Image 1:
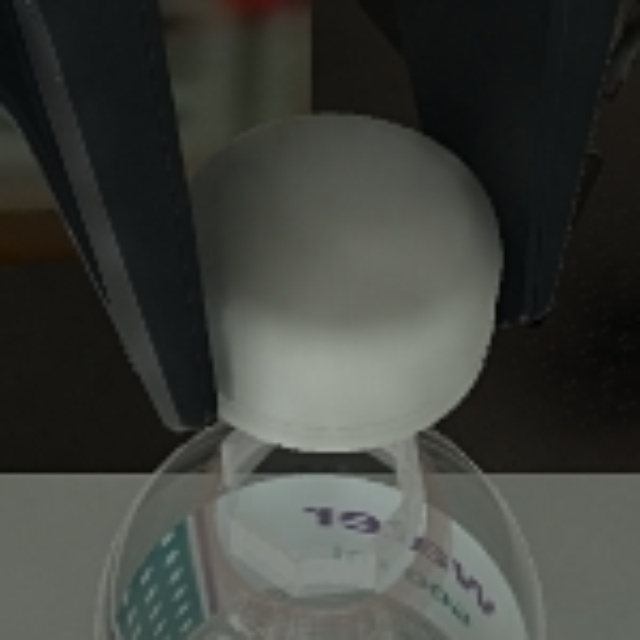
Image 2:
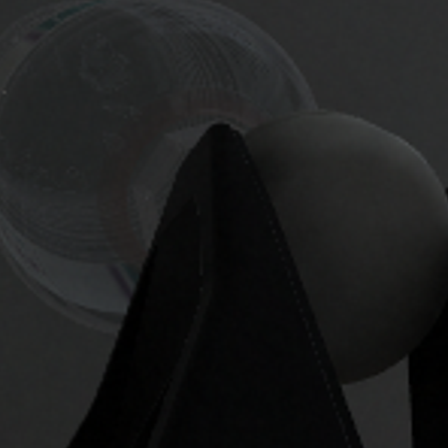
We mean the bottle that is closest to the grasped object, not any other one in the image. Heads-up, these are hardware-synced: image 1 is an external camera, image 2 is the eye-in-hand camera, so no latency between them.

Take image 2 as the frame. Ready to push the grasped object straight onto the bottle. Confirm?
Not yet. Move the grasped object 1.9 mm left and 2.8 mm toward the bottom of the picture. Then guide it straight on.
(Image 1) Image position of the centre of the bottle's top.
(320, 468)
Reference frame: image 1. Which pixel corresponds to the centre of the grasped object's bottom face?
(329, 314)
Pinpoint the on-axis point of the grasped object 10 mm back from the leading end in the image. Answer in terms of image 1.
(335, 240)
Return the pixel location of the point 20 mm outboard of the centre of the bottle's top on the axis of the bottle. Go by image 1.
(323, 366)
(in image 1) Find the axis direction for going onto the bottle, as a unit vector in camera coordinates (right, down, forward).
[-0.20, 0.49, 0.85]
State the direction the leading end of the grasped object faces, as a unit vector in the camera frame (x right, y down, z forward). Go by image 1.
[-0.22, 0.51, 0.83]
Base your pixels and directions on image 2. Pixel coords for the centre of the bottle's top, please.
(222, 205)
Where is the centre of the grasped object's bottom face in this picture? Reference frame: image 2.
(310, 232)
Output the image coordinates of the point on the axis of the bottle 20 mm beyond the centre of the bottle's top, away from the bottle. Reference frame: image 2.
(262, 234)
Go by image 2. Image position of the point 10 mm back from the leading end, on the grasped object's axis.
(339, 252)
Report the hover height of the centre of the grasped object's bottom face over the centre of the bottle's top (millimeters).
33.1
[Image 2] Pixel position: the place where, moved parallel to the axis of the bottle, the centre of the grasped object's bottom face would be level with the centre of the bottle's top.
(234, 185)
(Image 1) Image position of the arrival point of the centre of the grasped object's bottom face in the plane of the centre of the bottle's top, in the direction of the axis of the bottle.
(324, 495)
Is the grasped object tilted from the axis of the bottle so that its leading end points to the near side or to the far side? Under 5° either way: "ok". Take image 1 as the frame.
ok
